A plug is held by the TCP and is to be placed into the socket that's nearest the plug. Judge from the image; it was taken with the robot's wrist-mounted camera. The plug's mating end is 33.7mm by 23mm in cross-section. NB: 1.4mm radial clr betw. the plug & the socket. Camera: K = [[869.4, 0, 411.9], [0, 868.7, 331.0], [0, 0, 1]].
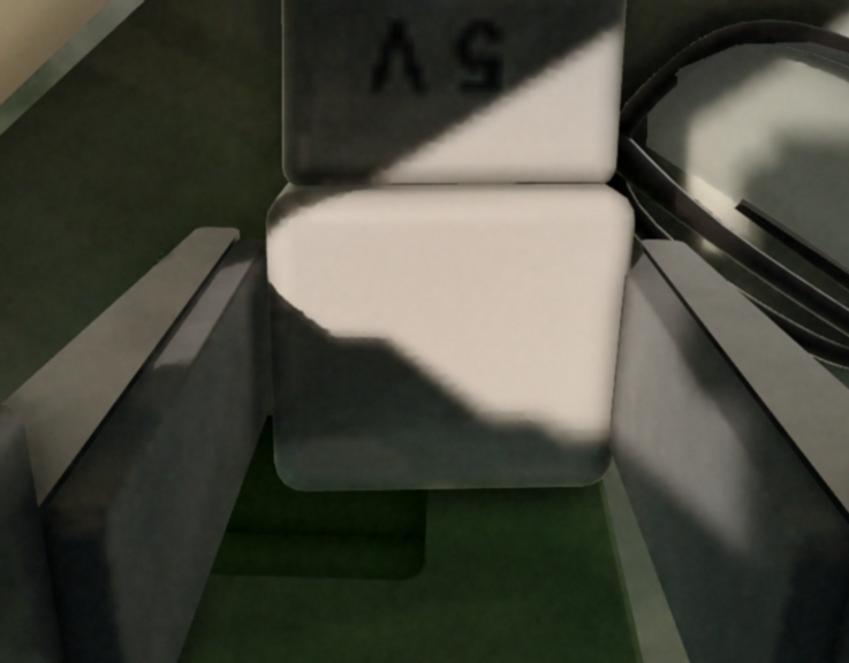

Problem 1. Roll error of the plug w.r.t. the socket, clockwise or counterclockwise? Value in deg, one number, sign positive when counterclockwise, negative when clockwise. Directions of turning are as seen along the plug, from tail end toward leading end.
4.2
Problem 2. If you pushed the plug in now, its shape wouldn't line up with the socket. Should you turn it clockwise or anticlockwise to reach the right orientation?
Turn it clockwise.
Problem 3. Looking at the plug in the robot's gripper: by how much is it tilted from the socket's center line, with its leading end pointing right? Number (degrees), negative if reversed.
-1.2
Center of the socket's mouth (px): (262,486)
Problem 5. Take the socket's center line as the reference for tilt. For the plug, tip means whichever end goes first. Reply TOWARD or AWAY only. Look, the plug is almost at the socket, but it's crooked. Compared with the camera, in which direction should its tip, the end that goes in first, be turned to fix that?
AWAY
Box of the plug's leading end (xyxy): [278, 403, 610, 498]
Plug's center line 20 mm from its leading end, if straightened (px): (441,285)
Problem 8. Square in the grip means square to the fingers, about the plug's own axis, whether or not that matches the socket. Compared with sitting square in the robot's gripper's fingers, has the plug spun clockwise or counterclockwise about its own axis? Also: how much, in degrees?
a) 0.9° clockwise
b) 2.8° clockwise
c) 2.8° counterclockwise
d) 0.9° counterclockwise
c
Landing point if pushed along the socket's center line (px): (437,473)
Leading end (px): (438,445)
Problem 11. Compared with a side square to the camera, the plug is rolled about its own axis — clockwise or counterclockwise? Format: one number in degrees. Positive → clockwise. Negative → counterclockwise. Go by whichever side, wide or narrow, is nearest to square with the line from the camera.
-3.7
